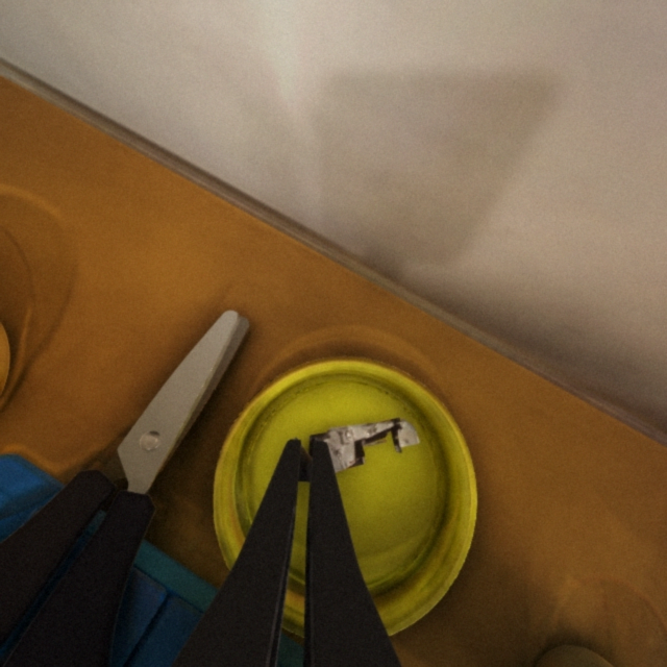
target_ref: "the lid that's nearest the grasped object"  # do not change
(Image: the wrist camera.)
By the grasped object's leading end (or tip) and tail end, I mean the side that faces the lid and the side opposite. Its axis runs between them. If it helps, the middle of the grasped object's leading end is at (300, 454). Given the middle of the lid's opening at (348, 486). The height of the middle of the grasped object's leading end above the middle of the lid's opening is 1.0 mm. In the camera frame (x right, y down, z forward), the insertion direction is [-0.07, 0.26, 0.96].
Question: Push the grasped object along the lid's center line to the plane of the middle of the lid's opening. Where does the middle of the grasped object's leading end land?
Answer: (300, 454)
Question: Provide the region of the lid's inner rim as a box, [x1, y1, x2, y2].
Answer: [219, 363, 470, 635]
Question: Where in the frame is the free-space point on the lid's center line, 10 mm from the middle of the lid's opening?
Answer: (352, 492)
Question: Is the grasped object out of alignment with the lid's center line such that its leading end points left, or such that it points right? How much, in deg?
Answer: Hard to tell from this view: somewhere between 38° left and 11° right. A closer look or another angle would help.
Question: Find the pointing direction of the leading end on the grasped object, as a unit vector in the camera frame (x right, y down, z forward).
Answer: [-0.07, 0.27, 0.96]
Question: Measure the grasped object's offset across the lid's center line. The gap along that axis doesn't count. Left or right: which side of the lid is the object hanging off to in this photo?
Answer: left
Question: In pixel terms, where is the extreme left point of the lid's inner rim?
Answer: (219, 487)
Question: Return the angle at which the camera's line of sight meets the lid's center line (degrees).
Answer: 10°
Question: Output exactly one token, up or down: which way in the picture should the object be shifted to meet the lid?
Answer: down
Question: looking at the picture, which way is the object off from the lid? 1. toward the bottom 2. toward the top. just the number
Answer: 2
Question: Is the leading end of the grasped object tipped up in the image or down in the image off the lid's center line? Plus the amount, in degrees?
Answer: Hard to tell from this view: somewhere between 34° up and 15° down. I'd look again from closer, or from another side.
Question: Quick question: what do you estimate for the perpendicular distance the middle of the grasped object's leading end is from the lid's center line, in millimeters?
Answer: 15.9 mm
